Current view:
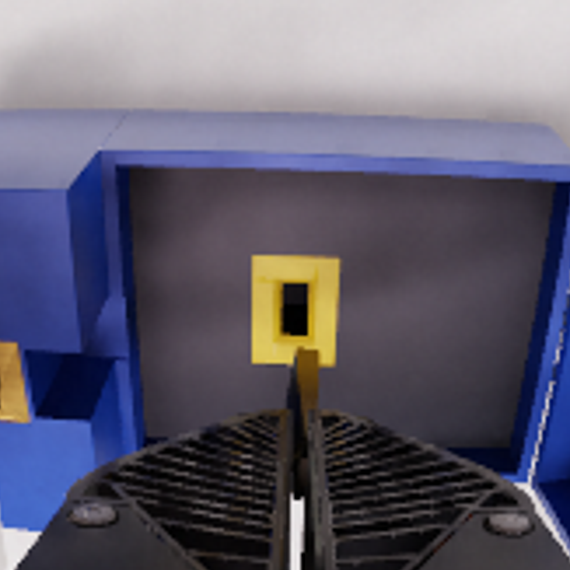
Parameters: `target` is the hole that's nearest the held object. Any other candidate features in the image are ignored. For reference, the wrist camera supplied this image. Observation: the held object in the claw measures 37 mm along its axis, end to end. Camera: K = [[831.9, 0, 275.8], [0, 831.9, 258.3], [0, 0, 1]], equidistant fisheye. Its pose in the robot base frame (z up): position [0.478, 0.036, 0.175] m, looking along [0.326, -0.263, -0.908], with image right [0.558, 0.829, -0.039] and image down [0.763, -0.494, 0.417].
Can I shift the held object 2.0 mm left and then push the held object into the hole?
No. Tilt the held object's rear end 9° farther from the camera, pivoting on its leading end. Turn it 8° counterclockwise, as seen from its rear end. Then make that move, and push it straight in.

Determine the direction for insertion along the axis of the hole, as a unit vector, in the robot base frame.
[0.00, 0.00, -1.00]

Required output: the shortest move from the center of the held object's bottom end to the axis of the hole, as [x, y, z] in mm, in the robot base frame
[-1.2, -1.5, 0.0]

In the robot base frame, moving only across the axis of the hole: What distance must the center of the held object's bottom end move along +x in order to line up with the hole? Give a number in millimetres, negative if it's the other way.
-1.2

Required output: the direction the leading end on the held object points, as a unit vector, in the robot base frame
[0.13, -0.10, -0.99]

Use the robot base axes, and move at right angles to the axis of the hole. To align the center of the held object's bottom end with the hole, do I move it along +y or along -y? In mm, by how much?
-y, 1.5 mm
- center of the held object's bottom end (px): [302, 376]
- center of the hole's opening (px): [294, 312]
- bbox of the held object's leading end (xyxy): [285, 346, 320, 405]
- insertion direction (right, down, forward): [0.04, -0.42, 0.91]
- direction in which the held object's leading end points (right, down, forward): [0.03, -0.27, 0.96]
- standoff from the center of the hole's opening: 24.5 mm
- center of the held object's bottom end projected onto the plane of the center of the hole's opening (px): [303, 313]
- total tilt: 9°
